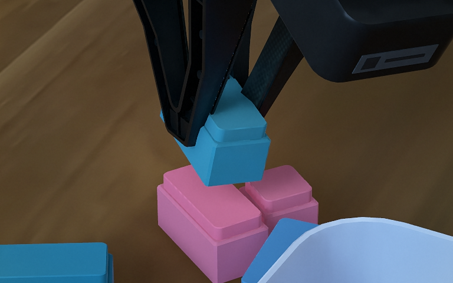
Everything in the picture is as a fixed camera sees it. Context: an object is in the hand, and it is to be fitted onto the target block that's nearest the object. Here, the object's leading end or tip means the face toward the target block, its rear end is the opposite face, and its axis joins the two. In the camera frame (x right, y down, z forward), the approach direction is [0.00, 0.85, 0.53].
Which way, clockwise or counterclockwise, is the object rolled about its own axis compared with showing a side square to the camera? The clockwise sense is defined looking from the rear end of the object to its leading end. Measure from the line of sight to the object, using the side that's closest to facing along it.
Counterclockwise
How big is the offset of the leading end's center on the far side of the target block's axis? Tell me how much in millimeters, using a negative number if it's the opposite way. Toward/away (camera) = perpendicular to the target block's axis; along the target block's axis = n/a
7
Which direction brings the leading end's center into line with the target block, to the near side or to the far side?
Near side
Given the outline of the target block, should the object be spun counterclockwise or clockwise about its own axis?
Counterclockwise
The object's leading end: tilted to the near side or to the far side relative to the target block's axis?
Far side
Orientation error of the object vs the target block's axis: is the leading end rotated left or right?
Left
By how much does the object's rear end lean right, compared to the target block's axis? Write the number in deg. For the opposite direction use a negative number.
10.1
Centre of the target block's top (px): (211, 193)
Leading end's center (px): (210, 147)
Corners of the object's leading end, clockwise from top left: (158, 115), (214, 110), (263, 181), (205, 187)
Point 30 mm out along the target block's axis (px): (211, 113)
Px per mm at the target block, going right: 3.1
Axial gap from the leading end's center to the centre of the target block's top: 13 mm
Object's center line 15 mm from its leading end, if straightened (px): (209, 107)
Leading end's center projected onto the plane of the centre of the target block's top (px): (210, 182)
